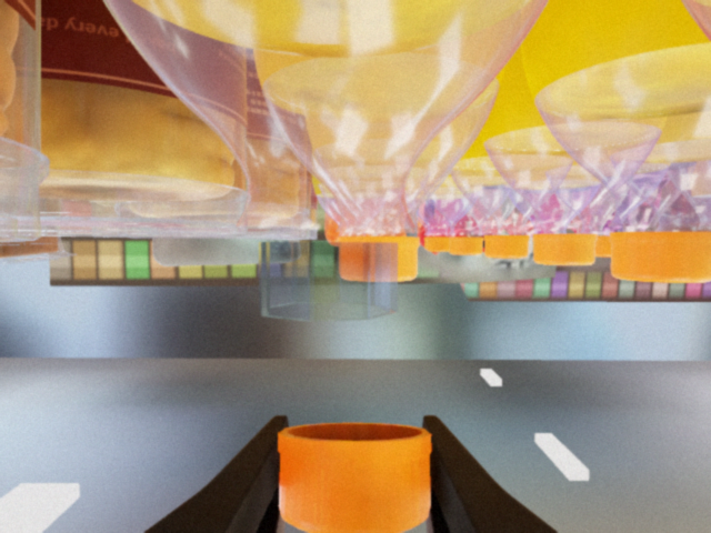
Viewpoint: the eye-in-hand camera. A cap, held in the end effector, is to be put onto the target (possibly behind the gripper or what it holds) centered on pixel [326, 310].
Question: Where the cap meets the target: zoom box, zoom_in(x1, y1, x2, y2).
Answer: zoom_in(160, 193, 500, 533)
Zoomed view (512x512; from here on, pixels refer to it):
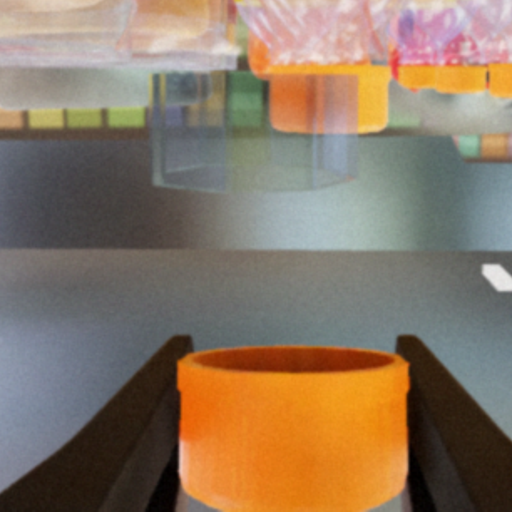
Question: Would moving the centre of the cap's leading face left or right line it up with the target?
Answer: Left
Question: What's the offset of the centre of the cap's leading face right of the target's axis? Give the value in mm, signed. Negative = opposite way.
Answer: 5.6
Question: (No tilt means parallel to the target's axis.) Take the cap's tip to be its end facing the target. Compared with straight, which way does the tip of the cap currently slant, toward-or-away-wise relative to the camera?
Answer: Away from the camera
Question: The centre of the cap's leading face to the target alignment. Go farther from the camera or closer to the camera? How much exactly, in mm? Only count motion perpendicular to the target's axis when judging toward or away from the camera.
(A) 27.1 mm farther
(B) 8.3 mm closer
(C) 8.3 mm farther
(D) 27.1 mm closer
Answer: B
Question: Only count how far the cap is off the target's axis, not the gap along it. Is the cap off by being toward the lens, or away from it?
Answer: Away from the lens, 8.3 mm.
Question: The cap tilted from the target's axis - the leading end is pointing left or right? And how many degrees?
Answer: 0 degrees
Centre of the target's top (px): [251, 176]
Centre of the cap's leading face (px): [293, 358]
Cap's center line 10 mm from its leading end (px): [293, 436]
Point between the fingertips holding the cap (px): [294, 366]
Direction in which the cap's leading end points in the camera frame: [0.00, -0.98, 0.20]
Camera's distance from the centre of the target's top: 9.3 cm
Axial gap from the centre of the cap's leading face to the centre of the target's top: 26.4 mm
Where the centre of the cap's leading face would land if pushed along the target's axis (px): [294, 167]
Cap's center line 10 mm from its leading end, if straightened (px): [293, 429]
